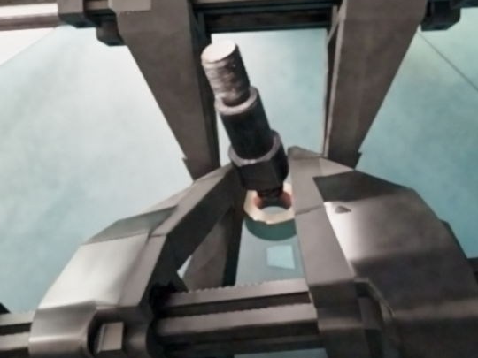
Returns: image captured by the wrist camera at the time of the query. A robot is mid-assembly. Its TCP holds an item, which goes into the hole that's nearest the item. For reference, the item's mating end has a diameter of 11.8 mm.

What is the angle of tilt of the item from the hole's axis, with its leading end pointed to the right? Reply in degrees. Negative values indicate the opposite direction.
12
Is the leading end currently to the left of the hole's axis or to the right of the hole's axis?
Left
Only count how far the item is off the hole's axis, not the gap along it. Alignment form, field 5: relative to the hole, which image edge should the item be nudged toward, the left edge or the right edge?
Right edge
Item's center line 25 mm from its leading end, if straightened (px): x=268, y=138
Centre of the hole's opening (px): x=273, y=200
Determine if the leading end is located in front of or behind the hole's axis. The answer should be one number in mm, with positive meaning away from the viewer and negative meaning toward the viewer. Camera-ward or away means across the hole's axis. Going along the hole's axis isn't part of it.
3
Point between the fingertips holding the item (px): x=265, y=164
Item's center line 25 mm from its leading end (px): x=254, y=148
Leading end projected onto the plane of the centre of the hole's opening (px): x=270, y=195
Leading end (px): x=270, y=190
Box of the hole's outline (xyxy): [254, 188, 292, 213]
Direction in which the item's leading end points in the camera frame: [0.30, 0.67, 0.68]
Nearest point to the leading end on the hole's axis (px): x=273, y=196
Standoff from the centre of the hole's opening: 2 mm
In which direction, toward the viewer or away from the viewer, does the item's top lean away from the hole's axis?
Toward
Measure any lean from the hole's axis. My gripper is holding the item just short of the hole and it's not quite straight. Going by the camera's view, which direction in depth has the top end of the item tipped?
Toward the camera
